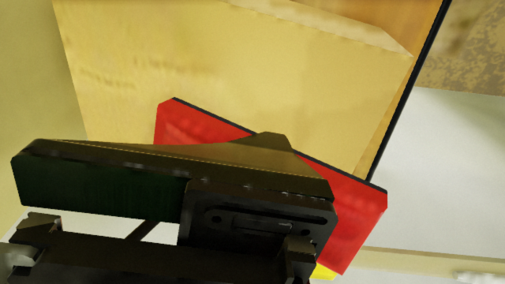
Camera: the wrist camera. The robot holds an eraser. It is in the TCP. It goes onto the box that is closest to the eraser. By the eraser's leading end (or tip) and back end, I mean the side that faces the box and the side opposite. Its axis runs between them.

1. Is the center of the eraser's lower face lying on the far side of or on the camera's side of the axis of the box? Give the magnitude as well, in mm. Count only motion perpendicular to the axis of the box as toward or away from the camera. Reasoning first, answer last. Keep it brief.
Leading end at [261, 172], box at [223, 121]
Gap along the axis ≈ 41.9 mm
Pushed straight on, it lands at [262, 136]
Its miss has a component of 10.4 px away from the camera
Scale that way ≈ 1.07 px/mm
Offset = 10.4 / 1.07 = 9.7 mm
Answer: 9.7 mm to the far side
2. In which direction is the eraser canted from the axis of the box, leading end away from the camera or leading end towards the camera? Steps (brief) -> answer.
Leading end at [261, 172]
10 mm back along its center line: [256, 179]
If it were straight, that would be at [261, 182]
The difference has a component of 1.5 px towards the camera
At about 1.13 px/mm, that's 1.5 / 1.13 = 1.3 mm
Its back end leans asin(1.3 / 10) = 7° that way, so its leading end points away from the camera
Answer: Away
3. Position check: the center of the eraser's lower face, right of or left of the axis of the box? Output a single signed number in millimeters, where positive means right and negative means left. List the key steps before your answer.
Leading end at [261, 172], box at [223, 121]
Gap along the axis ≈ 41.9 mm
Pushed straight on, it lands at [262, 136]
Its miss has a component of 40.1 px right
Scale that way ≈ 1.29 px/mm
Offset = 40.1 / 1.29 = 31.1 mm
Answer: +31.1
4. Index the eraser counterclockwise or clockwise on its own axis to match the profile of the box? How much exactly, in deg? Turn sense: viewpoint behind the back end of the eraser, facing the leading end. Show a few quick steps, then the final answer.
Across its leading end, its midline runs from [173, 130] to [364, 221]
Matched to the box, that would run from [173, 130] to [364, 221]
So it's rolled about 0°
Answer: 0 degrees
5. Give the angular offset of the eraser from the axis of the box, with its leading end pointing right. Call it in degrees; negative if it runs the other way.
+21
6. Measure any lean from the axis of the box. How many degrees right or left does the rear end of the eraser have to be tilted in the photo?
21° right.
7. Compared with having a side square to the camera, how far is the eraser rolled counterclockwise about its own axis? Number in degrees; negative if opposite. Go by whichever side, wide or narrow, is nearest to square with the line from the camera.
+13
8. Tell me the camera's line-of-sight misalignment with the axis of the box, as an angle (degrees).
33
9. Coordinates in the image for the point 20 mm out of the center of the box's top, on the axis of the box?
[220, 136]
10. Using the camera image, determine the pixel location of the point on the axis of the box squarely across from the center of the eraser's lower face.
[215, 155]
